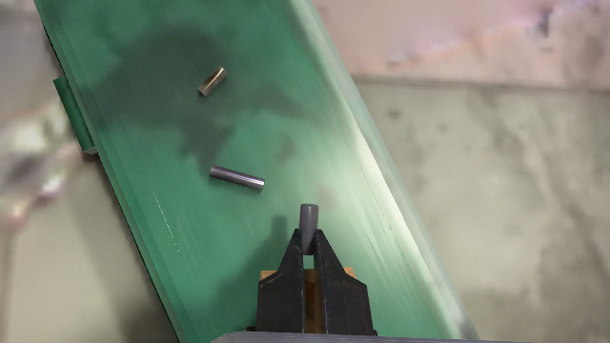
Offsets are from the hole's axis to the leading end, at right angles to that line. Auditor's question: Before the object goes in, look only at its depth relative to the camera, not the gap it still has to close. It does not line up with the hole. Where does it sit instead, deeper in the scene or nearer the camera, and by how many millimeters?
Deeper in the scene, 8 mm

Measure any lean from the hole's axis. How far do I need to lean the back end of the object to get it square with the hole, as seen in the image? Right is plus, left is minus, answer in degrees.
2°

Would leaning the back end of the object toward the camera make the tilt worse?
No

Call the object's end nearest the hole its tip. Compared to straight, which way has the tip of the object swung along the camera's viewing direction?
Toward the camera
